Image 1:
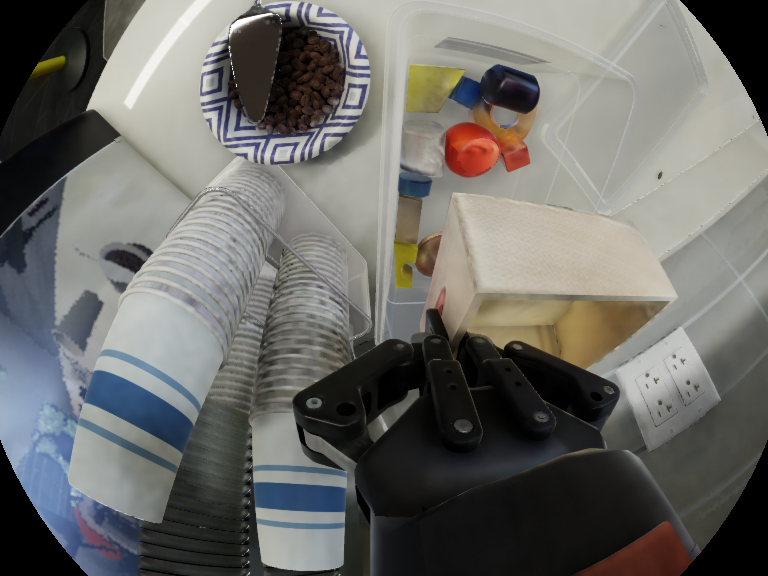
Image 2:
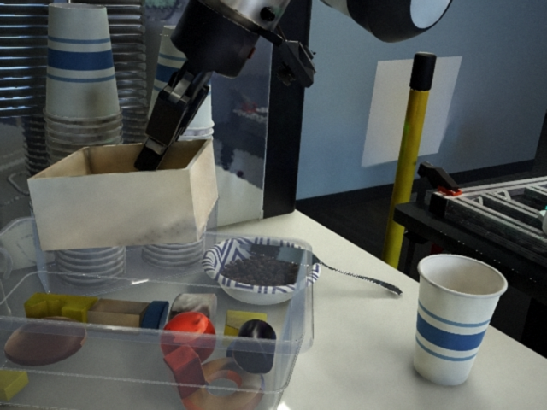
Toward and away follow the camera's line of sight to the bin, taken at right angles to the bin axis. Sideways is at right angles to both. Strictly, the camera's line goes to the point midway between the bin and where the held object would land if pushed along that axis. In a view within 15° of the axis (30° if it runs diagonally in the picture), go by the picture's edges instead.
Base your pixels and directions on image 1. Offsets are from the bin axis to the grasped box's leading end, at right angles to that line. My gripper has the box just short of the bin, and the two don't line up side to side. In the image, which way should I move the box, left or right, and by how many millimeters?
Right, 2.0 mm
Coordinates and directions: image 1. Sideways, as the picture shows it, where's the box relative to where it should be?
Too far left
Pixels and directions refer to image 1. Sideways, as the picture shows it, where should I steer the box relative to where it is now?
Further right
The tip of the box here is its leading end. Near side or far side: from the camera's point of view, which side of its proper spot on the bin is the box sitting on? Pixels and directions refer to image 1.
Near side
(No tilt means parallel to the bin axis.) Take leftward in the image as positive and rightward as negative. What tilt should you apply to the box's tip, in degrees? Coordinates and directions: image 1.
9.2°
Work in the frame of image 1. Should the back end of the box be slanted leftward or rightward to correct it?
It should be slanted rightward.
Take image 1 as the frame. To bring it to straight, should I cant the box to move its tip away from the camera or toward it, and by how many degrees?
Tip away from the camera, 2.7°
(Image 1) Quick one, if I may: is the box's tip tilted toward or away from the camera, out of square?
Toward
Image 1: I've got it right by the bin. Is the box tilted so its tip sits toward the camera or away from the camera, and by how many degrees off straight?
Tip toward the camera, 2.7°
